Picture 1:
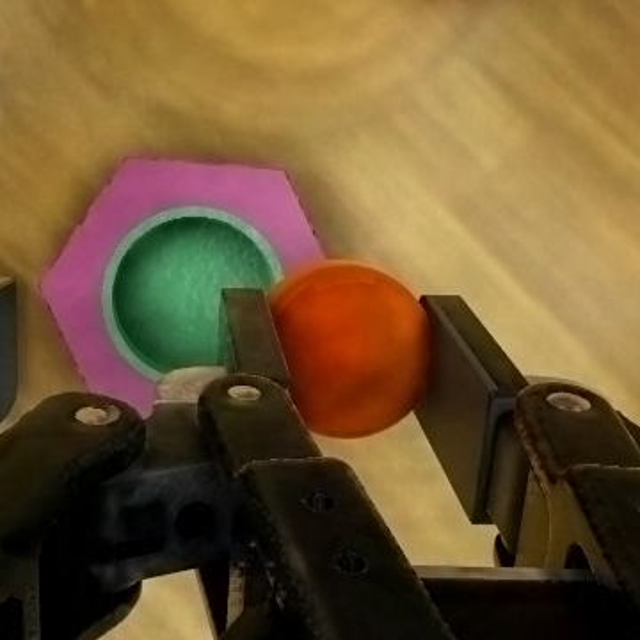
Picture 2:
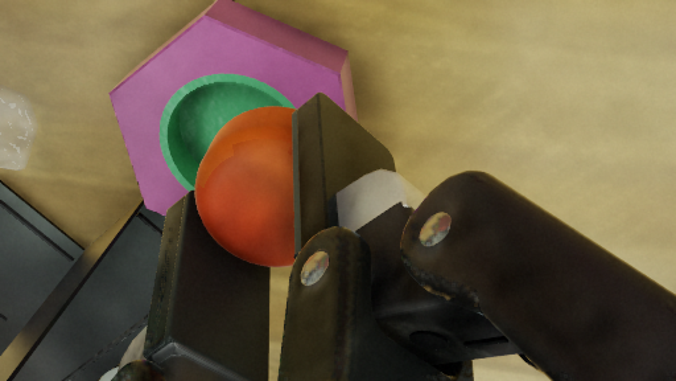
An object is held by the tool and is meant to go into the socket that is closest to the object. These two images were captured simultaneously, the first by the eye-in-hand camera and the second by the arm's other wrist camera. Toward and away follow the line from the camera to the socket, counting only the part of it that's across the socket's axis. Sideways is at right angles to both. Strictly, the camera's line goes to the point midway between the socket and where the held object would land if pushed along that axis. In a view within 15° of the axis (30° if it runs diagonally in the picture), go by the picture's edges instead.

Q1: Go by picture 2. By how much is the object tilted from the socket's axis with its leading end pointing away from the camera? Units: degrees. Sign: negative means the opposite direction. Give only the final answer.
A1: 2.3
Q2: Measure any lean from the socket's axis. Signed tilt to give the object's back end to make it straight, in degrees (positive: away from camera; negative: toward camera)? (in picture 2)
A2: +2.3°
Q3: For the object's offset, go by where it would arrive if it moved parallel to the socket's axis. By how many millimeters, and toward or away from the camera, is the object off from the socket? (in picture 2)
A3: 21 mm toward the camera.
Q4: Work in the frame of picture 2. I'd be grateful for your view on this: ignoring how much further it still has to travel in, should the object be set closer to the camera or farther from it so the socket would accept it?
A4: farther
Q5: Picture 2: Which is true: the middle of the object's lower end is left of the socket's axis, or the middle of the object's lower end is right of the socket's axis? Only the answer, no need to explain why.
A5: right
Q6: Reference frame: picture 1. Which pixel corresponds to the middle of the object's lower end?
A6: [333, 341]
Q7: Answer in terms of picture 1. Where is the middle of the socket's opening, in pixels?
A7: [194, 298]
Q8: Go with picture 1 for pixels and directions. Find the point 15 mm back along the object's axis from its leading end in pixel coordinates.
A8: [354, 359]
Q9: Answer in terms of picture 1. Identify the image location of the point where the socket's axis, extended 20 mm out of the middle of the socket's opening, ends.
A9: [197, 312]
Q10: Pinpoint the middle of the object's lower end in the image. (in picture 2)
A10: [280, 173]
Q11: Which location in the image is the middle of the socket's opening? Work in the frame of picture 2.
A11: [235, 147]
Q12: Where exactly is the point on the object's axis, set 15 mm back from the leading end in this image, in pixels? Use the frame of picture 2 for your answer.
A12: [267, 213]
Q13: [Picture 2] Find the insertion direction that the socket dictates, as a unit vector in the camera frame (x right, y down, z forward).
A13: [0.13, -0.52, 0.85]
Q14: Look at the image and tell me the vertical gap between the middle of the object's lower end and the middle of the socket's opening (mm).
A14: 35 mm
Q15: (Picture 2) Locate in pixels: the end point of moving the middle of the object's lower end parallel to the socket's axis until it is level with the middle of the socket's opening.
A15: [309, 101]
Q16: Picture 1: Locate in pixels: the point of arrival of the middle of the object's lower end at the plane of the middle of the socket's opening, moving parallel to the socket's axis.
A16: [304, 313]
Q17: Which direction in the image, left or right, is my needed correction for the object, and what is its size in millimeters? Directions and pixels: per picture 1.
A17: Left, 24 mm
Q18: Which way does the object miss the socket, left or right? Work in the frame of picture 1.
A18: right
